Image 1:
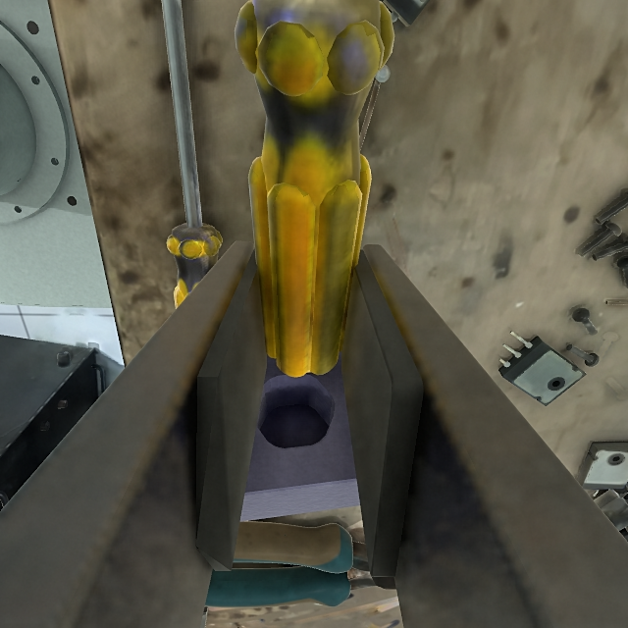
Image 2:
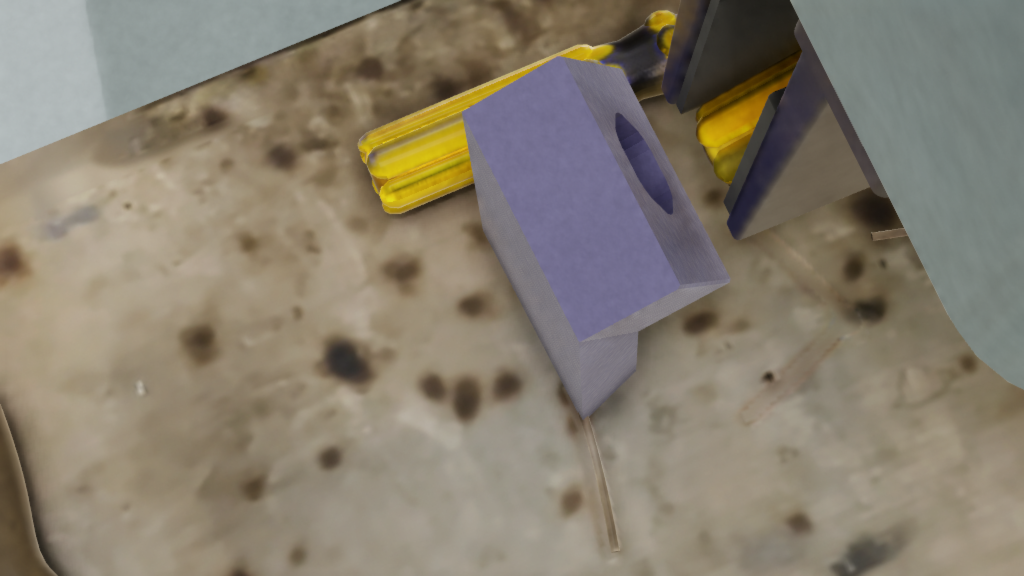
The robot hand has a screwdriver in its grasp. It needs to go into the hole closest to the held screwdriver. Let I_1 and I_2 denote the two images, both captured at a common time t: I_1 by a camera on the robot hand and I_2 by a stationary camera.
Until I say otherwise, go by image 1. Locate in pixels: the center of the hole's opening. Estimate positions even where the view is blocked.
x=293, y=408
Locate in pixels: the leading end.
x=304, y=350
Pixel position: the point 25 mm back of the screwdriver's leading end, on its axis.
x=306, y=275
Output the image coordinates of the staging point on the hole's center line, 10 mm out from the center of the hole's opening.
x=293, y=386
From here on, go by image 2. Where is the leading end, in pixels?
x=712, y=158
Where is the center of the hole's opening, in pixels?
x=644, y=163
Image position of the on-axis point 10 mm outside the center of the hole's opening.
x=694, y=135
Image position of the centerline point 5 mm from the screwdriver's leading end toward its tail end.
x=737, y=145
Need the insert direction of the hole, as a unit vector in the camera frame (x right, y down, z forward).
[-0.84, 0.46, 0.29]
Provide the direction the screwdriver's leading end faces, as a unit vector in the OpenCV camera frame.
[-0.84, 0.46, 0.29]
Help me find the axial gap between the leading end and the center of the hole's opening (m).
0.009
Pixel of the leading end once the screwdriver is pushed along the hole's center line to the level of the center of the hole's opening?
x=668, y=183
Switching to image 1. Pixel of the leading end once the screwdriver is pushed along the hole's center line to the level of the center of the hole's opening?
x=303, y=370
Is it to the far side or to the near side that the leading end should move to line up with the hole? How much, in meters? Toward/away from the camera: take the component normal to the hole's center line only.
0.010 m to the near side
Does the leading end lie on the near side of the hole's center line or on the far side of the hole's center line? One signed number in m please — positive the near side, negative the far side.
-0.010
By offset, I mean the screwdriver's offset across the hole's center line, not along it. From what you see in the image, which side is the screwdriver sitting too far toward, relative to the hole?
The right
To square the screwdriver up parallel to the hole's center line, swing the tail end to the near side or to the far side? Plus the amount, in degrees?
0°
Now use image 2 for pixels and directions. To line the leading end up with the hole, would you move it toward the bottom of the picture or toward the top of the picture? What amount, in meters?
0.005 m up
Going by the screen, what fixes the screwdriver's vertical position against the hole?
Bring it higher
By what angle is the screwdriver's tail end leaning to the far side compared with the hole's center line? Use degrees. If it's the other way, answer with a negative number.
0
